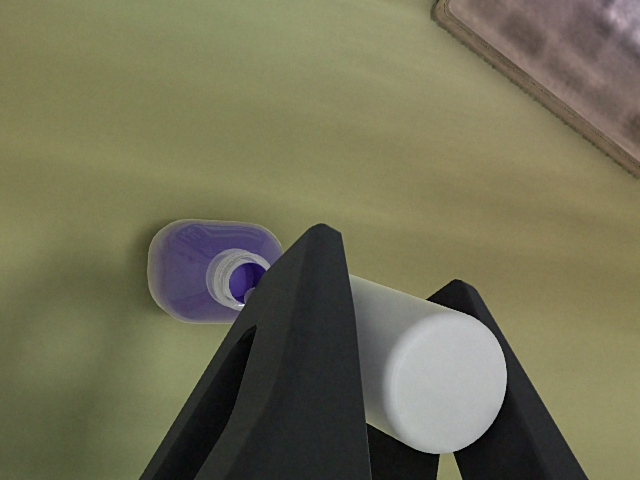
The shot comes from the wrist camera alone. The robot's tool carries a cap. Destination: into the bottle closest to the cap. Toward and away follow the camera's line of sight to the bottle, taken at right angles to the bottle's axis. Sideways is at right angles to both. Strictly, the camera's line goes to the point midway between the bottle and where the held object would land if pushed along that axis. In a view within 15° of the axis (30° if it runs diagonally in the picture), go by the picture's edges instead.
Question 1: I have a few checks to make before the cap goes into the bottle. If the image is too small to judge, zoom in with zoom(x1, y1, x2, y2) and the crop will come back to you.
zoom(150, 200, 320, 370)
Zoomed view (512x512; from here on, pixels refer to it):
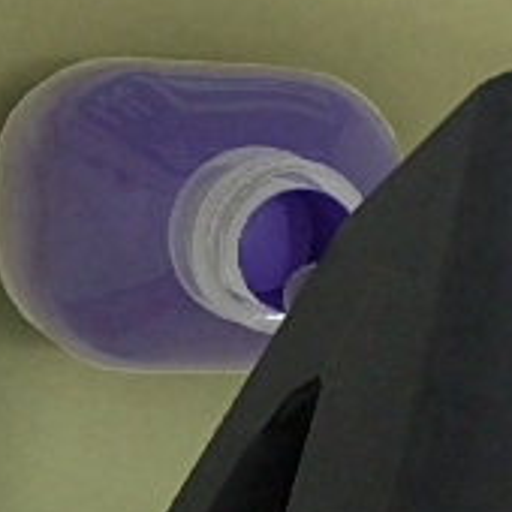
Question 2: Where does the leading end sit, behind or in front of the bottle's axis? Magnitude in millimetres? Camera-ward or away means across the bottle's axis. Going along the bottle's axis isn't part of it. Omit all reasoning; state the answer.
in front, 6.0 mm
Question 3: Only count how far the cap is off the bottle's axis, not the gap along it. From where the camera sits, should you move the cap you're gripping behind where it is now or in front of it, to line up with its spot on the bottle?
Behind
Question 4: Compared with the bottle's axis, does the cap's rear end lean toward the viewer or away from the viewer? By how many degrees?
Hard to tell from this view: somewhere between 38 degrees toward and 5 degrees away. A closer look or another angle would help.
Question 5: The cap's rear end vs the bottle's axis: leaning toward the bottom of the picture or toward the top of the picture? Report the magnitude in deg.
Hard to tell from this view: somewhere between 35 degrees up and 9 degrees down. A closer look or another angle would help.
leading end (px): (308, 293)
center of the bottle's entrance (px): (301, 251)
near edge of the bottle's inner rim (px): (244, 228)
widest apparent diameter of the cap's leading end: 66 px
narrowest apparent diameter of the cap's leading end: 62 px
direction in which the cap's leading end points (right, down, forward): [-0.36, -0.05, 0.93]
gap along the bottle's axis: 23.9 mm
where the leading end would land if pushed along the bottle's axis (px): (213, 251)
